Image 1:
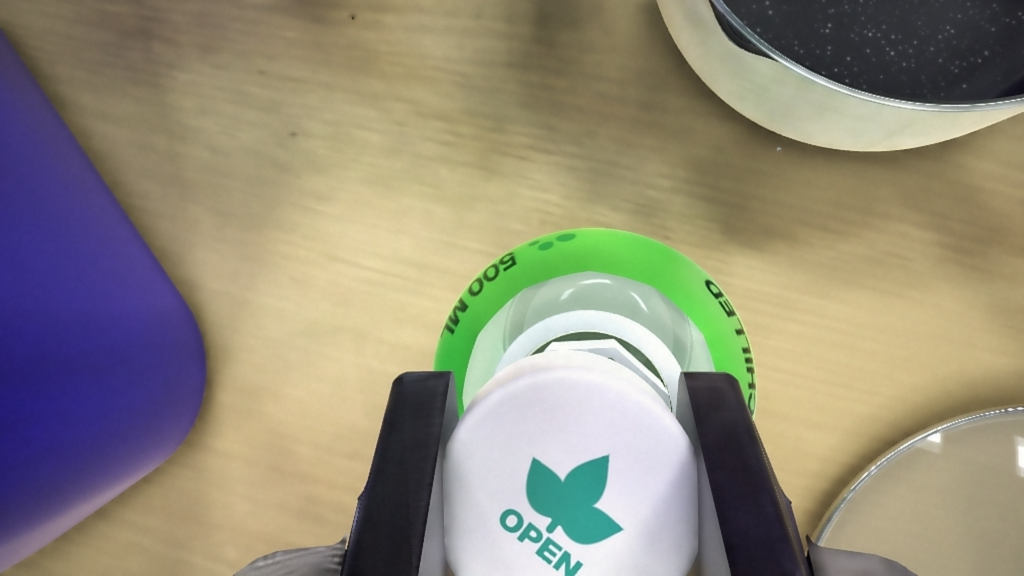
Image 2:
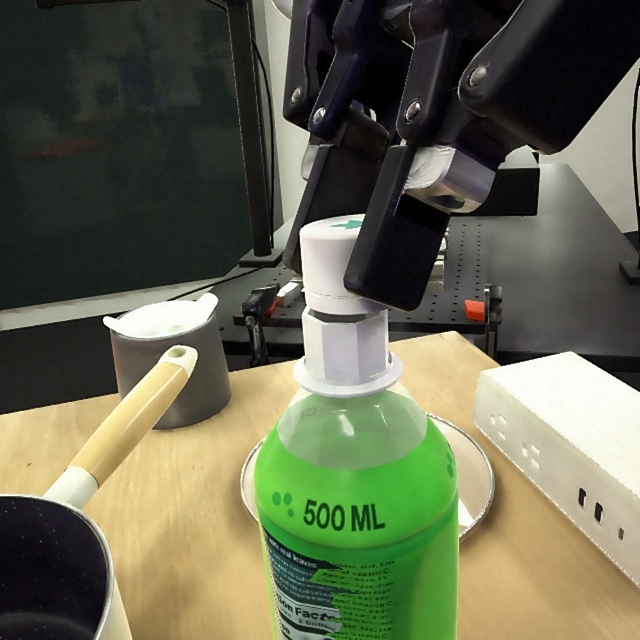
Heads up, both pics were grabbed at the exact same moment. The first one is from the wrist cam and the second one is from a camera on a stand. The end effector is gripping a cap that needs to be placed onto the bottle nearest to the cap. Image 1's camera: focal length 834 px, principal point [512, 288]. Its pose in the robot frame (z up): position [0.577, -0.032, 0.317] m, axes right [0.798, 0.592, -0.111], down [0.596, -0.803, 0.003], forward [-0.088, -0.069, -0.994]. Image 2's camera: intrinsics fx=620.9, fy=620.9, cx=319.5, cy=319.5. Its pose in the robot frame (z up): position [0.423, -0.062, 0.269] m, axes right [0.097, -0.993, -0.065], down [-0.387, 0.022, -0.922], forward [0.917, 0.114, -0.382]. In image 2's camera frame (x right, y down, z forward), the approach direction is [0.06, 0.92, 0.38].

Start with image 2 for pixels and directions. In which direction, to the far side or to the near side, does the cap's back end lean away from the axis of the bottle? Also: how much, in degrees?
far side, 3°

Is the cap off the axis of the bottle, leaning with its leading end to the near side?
yes

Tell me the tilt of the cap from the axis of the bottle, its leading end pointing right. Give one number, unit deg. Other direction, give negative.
2

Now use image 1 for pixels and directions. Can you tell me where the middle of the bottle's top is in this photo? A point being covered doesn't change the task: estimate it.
[585, 434]

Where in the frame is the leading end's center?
[566, 463]

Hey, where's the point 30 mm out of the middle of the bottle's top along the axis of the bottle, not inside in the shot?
[577, 487]

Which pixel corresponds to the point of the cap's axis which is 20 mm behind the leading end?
[568, 502]

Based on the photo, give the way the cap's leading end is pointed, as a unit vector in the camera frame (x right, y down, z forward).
[0.05, 0.00, 1.00]

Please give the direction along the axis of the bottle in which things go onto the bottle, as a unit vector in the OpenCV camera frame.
[0.11, 0.00, 0.99]

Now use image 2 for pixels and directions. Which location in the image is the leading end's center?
[358, 297]

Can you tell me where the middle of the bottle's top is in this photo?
[344, 308]

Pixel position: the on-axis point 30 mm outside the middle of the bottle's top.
[339, 203]

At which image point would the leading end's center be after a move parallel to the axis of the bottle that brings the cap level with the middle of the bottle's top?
[359, 308]

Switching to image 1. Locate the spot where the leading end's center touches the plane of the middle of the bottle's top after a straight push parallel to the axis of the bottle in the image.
[567, 458]
